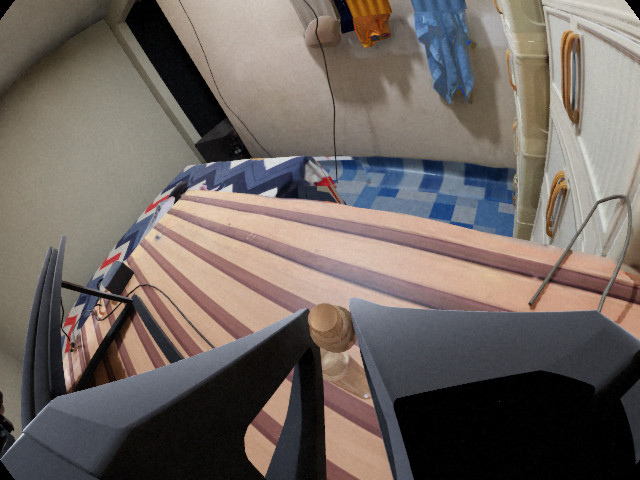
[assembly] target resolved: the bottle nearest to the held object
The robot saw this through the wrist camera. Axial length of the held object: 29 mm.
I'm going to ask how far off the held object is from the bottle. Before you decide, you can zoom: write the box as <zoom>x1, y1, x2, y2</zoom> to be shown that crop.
<zoom>250, 270, 420, 440</zoom>
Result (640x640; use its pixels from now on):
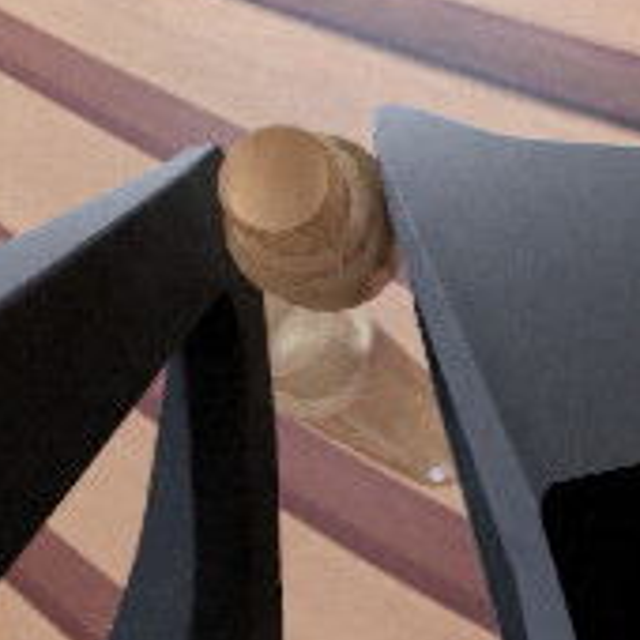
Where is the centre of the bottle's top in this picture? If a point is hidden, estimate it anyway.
(278, 324)
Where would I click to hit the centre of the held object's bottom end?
(329, 237)
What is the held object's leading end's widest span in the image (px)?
153
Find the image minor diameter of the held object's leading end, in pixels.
146
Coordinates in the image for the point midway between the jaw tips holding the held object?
(314, 188)
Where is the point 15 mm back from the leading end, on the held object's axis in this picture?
(306, 213)
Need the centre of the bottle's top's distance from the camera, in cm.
9.8 cm
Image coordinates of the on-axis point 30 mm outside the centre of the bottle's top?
(122, 201)
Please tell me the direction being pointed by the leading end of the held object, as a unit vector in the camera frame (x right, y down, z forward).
[0.18, 0.45, 0.87]
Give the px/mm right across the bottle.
9.9
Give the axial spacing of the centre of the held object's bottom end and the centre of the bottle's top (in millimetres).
5.1
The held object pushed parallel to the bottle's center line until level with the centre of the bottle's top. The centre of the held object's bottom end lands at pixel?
(347, 256)
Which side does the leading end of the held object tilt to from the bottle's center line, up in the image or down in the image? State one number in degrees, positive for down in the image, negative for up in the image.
-15
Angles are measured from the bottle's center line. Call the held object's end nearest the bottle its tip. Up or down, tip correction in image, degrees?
Down 15°
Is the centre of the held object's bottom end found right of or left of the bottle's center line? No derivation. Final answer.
Right
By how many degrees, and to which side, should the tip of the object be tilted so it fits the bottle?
11° to the right
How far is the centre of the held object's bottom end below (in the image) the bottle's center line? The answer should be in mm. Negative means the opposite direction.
-6.0
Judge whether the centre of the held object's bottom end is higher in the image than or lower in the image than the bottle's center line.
Higher
